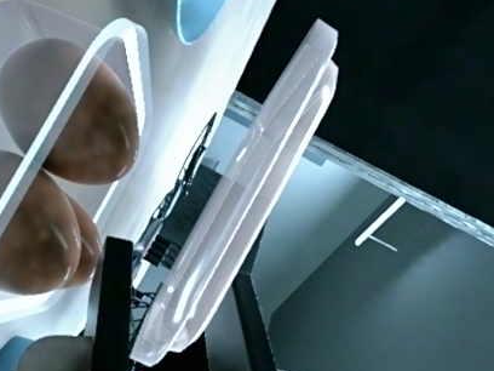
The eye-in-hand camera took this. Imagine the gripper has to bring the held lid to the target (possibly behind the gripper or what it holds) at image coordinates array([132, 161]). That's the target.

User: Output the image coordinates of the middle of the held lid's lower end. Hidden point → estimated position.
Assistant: (210, 203)
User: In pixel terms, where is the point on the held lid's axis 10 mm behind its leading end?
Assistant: (235, 217)
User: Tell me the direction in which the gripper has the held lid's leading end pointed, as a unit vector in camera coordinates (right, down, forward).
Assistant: [-0.87, -0.48, -0.02]
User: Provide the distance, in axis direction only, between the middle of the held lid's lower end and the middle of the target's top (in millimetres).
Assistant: 30.1 mm
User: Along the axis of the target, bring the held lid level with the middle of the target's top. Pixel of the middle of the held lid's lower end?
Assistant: (133, 163)
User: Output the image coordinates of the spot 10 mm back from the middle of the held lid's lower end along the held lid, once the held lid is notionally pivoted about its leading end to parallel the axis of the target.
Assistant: (235, 216)
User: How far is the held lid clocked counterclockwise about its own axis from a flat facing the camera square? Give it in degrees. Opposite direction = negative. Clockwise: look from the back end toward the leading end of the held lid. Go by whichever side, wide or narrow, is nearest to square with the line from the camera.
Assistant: -8
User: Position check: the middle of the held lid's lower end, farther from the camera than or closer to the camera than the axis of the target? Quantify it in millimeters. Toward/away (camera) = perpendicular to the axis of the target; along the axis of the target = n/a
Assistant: Farther, 2.0 mm
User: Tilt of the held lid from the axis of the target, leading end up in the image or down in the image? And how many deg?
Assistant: Up, 1 degree
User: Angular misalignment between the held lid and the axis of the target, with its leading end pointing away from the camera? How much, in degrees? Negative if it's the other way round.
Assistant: -1
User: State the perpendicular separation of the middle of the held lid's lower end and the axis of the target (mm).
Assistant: 2.0 mm
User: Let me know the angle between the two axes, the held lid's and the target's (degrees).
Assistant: 2 degrees
